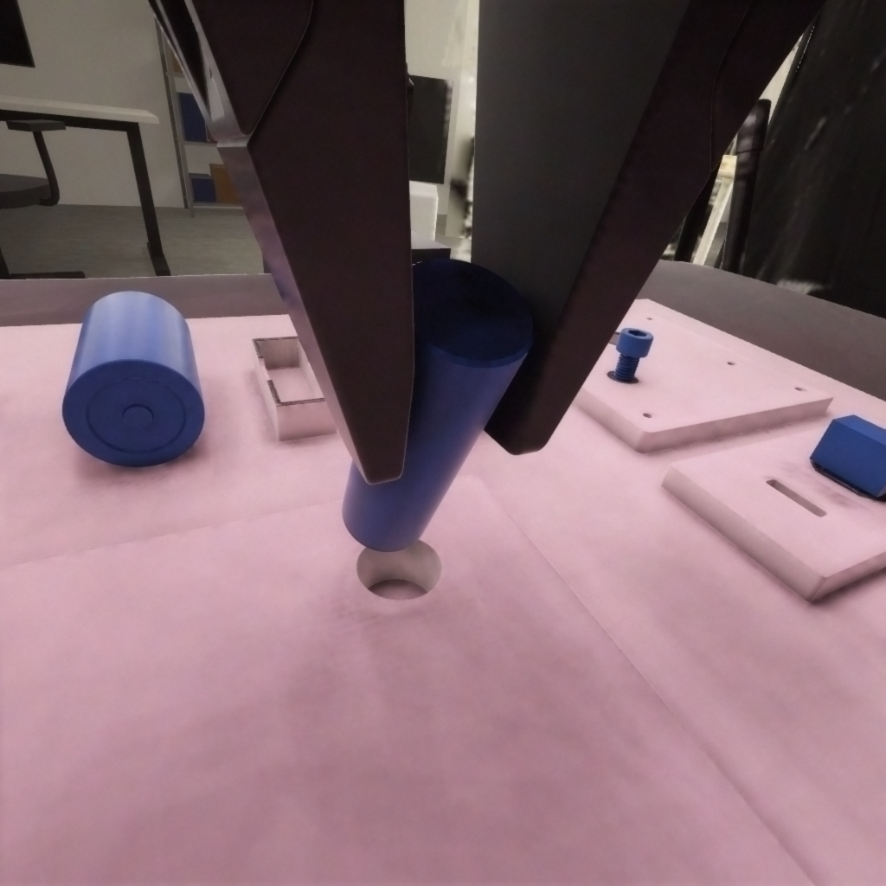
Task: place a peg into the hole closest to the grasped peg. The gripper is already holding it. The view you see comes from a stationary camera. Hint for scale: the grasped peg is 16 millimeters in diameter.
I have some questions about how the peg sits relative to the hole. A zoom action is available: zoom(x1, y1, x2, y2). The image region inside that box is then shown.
zoom(110, 120, 640, 650)
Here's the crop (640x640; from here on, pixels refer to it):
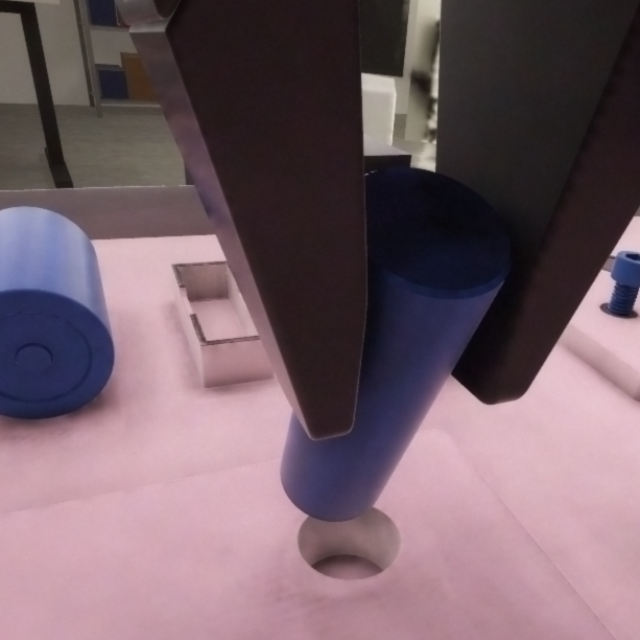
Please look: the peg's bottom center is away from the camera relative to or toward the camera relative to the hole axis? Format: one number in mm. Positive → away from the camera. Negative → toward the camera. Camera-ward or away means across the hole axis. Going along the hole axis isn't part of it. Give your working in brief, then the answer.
Bottom at (332, 473), hole at (349, 538)
Gap along the axis ≈ 15.1 mm
Pushed straight in, it lands at (328, 542)
Its miss has a component of 5.4 px toward the camera
Scale that way ≈ 4.5 px/mm
Offset = 5.4 / 4.5 = 1.2 mm
So: -1.2
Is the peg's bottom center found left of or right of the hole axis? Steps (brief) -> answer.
Bottom at (332, 473), hole at (349, 538)
Gap along the axis ≈ 15.1 mm
Pushed straight in, it lands at (328, 542)
Its miss has a component of 20.6 px left
Scale that way ≈ 5.99 px/mm
Offset = 20.6 / 5.99 = 3.4 mm
So: Left
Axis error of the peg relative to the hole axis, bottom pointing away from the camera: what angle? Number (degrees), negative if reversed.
23
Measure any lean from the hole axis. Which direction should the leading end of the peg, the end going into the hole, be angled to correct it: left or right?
right
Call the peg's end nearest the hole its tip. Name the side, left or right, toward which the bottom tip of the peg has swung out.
left
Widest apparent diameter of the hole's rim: 103 px
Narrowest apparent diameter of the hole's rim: 77 px
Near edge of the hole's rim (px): (347, 579)
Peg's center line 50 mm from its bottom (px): (429, 225)
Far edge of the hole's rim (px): (351, 502)
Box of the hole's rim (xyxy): [298, 502, 400, 579]
